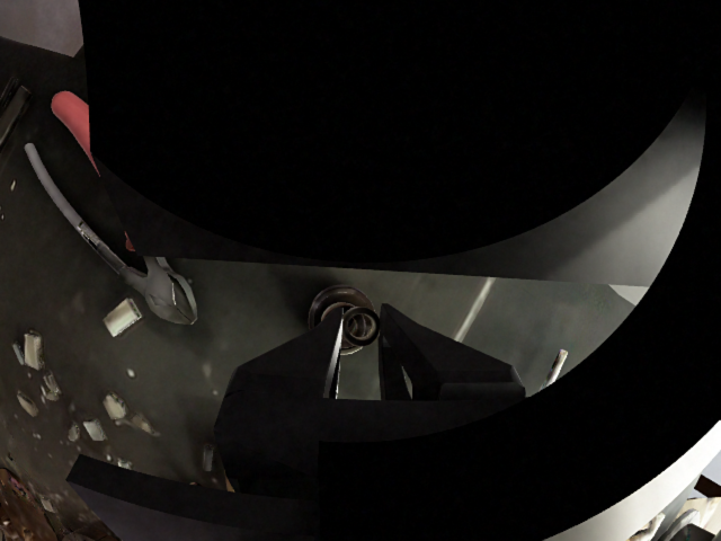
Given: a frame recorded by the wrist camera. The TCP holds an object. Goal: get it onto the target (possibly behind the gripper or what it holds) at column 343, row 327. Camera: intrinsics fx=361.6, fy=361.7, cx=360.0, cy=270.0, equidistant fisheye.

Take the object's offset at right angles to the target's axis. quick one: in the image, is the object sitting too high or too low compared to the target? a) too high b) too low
a
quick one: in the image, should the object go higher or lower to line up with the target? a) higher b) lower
b
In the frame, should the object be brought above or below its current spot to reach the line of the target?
Below
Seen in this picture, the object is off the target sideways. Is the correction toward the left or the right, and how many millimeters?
Toward the left, 6.7 mm
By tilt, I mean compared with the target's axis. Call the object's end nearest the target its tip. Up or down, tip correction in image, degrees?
Up 10°
